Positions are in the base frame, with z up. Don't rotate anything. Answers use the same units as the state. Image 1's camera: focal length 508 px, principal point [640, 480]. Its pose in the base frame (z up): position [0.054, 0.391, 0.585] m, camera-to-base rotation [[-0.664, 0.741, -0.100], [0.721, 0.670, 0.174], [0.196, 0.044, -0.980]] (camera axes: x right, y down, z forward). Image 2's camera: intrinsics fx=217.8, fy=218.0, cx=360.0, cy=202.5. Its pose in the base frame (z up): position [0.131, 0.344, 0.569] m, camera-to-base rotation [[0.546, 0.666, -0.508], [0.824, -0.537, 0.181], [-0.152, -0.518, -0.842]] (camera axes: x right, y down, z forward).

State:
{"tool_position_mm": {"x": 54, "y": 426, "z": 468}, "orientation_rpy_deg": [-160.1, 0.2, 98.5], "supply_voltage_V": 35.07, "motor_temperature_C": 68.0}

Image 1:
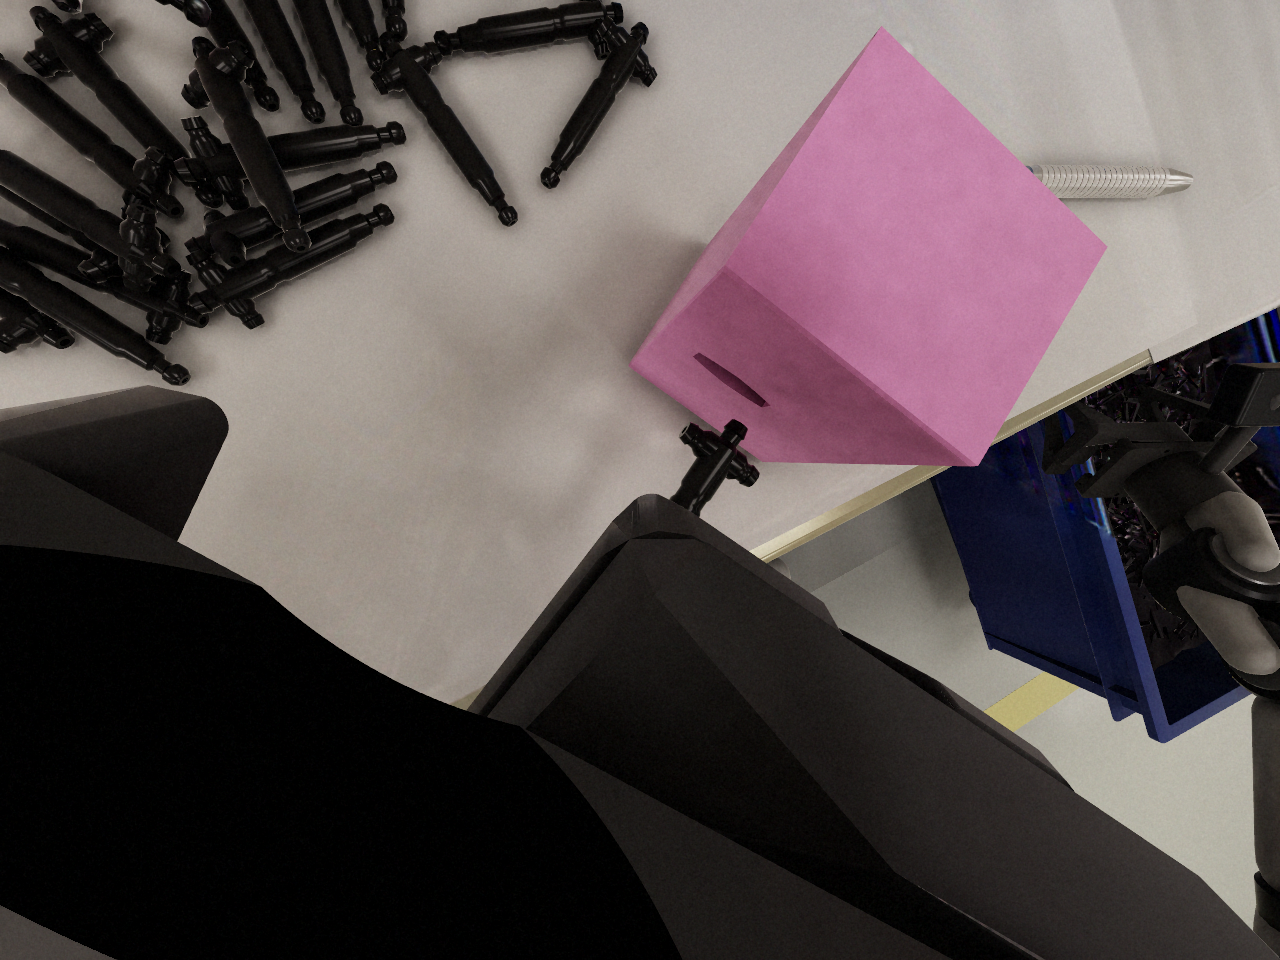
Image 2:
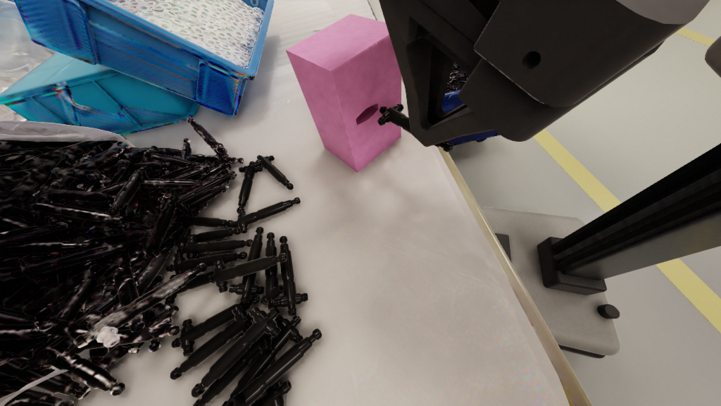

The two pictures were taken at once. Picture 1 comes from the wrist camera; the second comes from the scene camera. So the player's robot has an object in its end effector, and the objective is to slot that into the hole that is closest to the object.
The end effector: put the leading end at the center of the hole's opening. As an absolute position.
{"x": 46, "y": 418, "z": 464}
